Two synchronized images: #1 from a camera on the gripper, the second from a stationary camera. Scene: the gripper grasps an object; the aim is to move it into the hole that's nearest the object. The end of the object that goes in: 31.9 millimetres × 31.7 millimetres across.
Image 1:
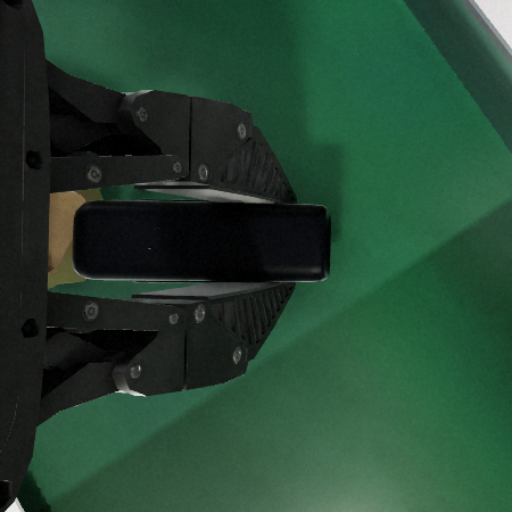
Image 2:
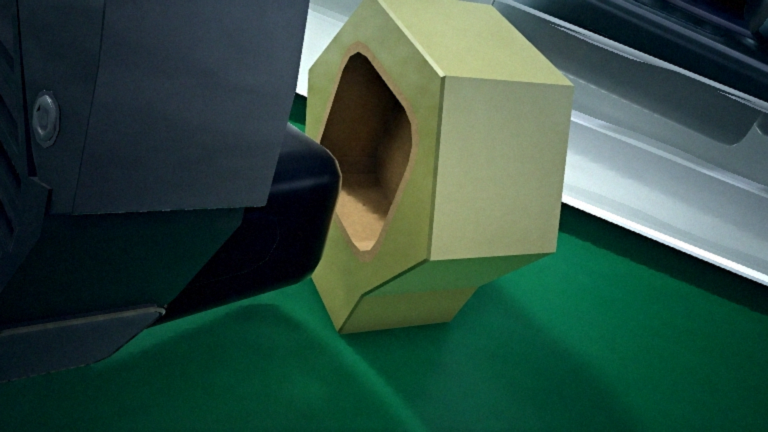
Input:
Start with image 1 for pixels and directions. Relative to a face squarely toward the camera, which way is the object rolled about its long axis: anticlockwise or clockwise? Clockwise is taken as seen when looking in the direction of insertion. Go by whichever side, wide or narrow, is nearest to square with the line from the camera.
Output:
Clockwise
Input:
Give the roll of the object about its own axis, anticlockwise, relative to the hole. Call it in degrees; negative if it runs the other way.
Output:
9
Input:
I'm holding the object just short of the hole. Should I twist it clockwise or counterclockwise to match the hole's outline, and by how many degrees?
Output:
Clockwise, 9 degrees.
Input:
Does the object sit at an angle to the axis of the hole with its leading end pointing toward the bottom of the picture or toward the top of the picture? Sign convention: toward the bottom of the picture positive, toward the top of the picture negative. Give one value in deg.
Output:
17
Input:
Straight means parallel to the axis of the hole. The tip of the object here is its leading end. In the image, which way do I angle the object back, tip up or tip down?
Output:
Tip up
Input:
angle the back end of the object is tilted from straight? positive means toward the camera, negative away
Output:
+5°
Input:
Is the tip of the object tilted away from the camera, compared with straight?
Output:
Yes
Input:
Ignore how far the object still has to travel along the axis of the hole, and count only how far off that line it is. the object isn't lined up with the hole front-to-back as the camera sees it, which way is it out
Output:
back, away from the camera
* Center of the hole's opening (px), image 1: [42, 228]
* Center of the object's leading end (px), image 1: [94, 240]
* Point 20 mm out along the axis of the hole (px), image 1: [94, 245]
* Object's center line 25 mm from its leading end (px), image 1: [157, 241]
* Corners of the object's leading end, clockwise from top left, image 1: [70, 202], [118, 210], [114, 273], [66, 275]
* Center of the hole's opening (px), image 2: [359, 151]
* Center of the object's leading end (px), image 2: [294, 191]
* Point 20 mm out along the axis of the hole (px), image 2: [274, 150]
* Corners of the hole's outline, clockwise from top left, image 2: [353, 38], [421, 131], [366, 266], [311, 167]
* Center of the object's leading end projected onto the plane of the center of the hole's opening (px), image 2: [350, 190]
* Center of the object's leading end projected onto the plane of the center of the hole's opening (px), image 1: [61, 229]
